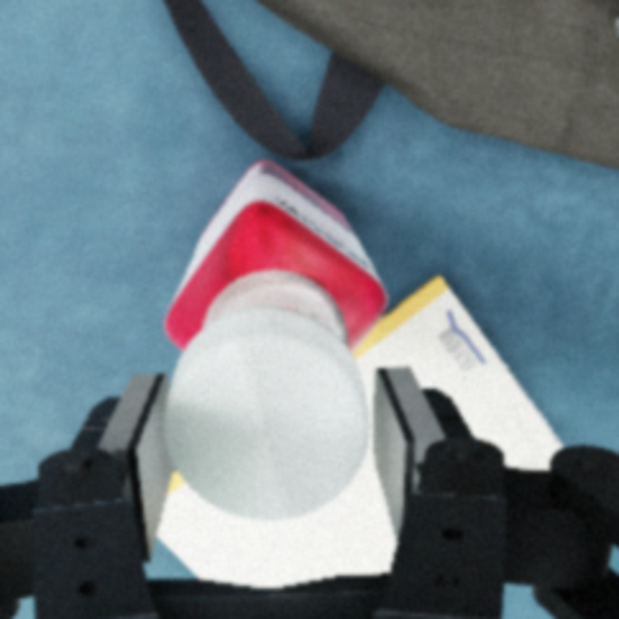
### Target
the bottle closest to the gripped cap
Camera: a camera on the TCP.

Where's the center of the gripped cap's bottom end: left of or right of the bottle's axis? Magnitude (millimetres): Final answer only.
1.8 mm left
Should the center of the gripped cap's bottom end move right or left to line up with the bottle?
Right
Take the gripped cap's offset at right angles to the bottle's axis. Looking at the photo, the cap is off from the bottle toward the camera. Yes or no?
Yes
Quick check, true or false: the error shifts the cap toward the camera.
True
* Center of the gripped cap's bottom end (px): [268, 397]
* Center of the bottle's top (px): [275, 367]
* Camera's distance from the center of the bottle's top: 19.5 cm
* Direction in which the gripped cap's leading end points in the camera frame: [0.00, -0.23, 0.97]
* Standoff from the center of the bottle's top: 30.6 mm
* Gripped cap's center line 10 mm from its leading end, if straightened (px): [268, 417]
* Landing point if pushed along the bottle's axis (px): [267, 350]
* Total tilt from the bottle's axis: 0.8°
